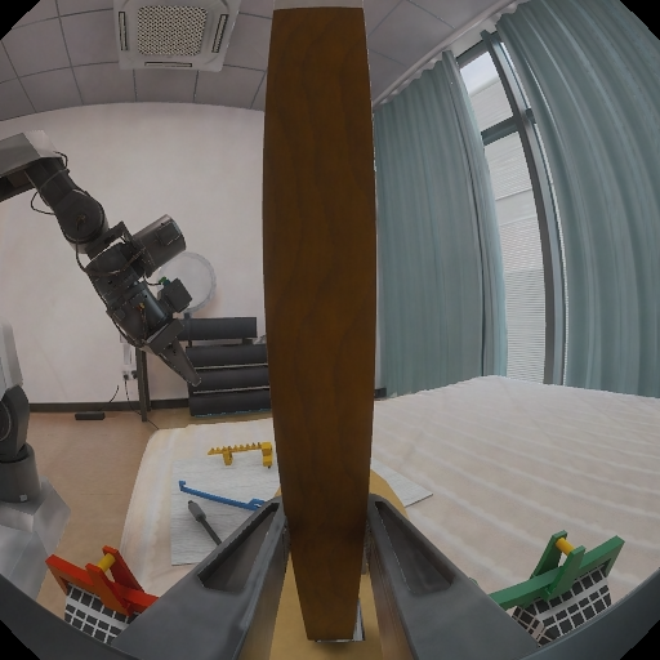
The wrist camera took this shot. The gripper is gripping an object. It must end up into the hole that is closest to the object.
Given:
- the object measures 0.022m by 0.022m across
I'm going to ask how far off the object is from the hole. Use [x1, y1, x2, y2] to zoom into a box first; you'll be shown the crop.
[270, 490, 440, 660]
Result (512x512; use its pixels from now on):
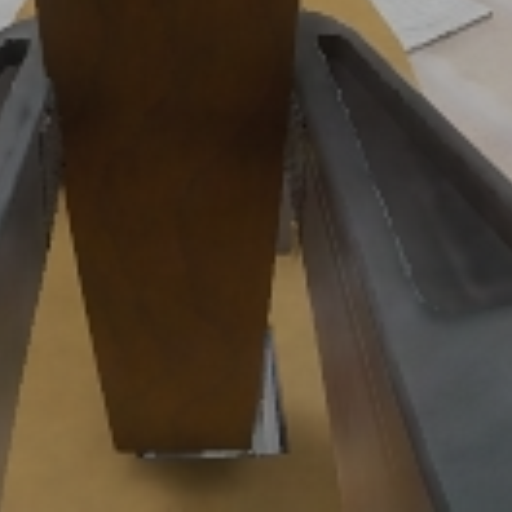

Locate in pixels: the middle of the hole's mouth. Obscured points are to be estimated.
x=210, y=389

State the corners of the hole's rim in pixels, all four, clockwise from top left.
x=142, y=329, x=272, y=325, x=287, y=452, x=138, y=457

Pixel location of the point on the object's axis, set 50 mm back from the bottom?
x=177, y=274

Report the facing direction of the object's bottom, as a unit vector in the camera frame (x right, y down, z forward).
[0.01, 0.98, 0.21]

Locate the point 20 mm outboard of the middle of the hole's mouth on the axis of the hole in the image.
x=209, y=330

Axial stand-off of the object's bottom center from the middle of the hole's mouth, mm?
3 mm

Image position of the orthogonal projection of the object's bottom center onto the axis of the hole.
x=210, y=380

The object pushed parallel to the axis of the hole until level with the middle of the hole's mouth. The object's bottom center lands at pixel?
x=183, y=411

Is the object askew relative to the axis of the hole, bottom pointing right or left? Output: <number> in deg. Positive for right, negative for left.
-0.6

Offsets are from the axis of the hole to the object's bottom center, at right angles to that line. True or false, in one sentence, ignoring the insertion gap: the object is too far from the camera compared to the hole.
False, it is not too far from the camera.

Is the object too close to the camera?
Yes.

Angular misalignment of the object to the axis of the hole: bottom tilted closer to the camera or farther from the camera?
Farther

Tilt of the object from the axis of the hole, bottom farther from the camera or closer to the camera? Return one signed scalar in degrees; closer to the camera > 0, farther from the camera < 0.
-10.4
